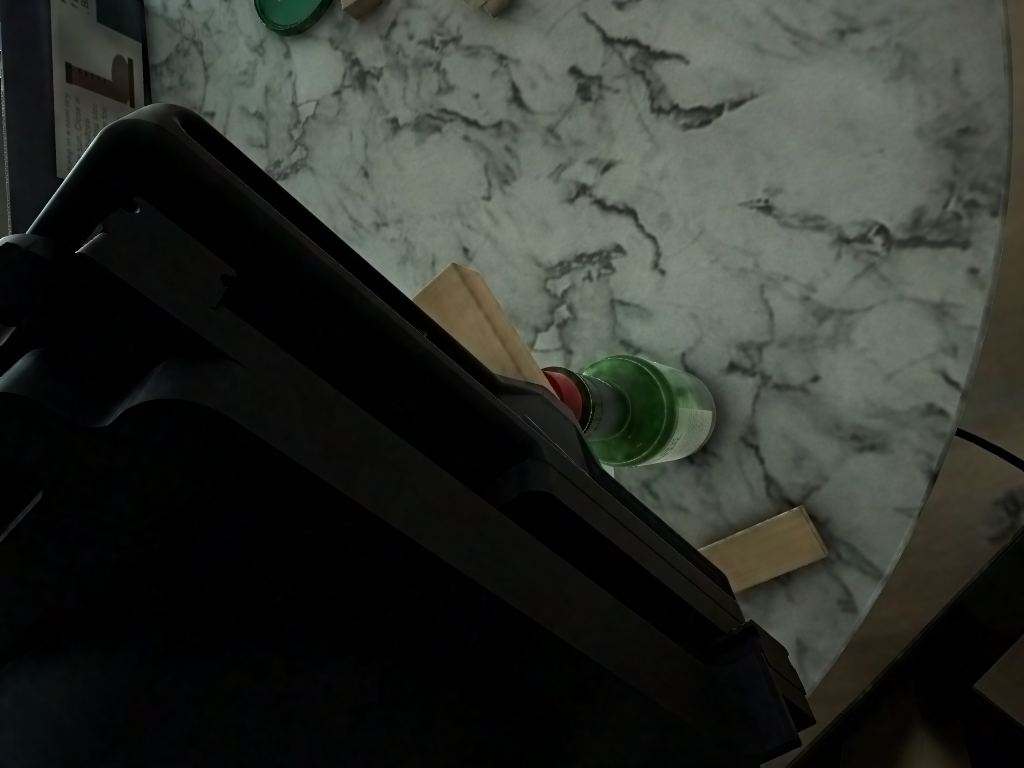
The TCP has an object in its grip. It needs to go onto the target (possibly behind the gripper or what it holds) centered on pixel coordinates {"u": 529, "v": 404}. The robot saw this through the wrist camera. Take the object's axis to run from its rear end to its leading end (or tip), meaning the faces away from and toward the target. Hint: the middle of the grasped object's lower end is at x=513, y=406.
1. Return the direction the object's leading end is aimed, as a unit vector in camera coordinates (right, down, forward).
[0.45, 0.05, 0.89]
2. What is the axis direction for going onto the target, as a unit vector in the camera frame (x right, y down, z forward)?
[0.46, 0.06, 0.88]
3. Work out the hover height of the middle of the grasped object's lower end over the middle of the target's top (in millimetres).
26.0 mm
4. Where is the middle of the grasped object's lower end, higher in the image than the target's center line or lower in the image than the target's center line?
lower
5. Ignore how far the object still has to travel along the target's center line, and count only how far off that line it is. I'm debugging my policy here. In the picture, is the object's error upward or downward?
Downward
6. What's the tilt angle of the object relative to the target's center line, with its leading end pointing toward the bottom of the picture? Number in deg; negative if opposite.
-0.4
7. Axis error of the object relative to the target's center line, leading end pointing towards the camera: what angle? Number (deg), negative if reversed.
-0.6
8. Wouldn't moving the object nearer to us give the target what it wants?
No
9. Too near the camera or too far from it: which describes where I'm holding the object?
Too near the camera.
